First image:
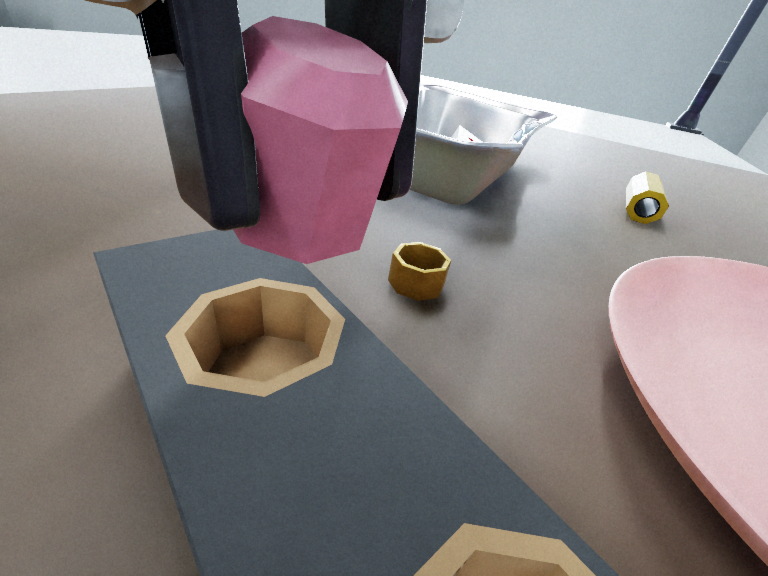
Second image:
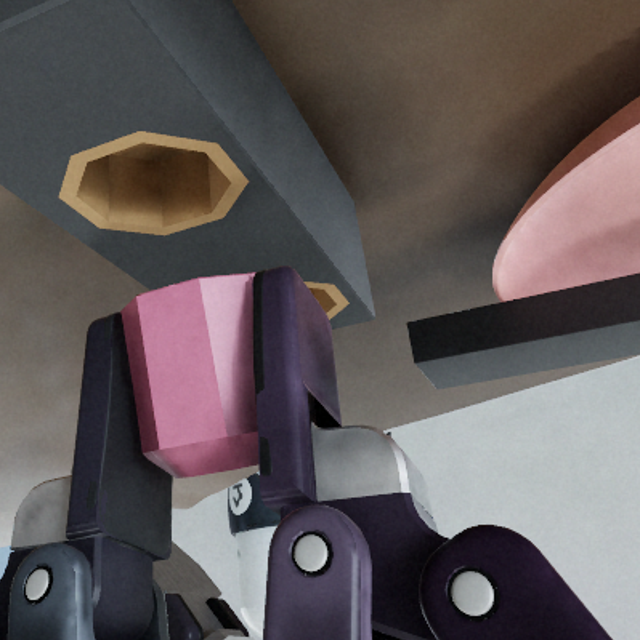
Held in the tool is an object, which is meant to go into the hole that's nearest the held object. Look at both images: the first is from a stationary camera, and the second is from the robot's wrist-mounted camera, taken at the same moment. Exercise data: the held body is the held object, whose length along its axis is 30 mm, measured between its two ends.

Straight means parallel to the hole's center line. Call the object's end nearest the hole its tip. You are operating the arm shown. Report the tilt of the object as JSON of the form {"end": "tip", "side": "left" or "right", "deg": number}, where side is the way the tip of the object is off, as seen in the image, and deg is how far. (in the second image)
{"end": "tip", "side": "left", "deg": 7}
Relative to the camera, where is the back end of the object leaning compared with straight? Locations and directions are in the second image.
Away from the camera
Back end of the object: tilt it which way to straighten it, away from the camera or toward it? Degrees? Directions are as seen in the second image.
Toward the camera, 13°
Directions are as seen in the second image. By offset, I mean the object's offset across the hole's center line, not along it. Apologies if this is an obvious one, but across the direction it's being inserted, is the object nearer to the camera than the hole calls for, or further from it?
nearer
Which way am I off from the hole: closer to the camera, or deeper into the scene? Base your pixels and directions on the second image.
Closer to the camera.
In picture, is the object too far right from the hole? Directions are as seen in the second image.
Yes
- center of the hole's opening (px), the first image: (261, 326)
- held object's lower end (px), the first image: (298, 211)
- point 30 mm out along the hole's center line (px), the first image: (251, 204)
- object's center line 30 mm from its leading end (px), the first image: (324, 44)
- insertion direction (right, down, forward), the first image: [-0.14, 0.80, 0.58]
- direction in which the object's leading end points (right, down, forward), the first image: [-0.29, 0.65, 0.70]
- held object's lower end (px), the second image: (202, 295)
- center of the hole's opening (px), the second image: (153, 189)
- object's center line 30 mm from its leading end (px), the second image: (233, 467)
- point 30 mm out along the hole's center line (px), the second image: (157, 326)
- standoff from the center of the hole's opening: 26.5 mm
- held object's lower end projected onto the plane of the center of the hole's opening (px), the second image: (195, 173)
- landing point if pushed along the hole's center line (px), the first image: (299, 311)
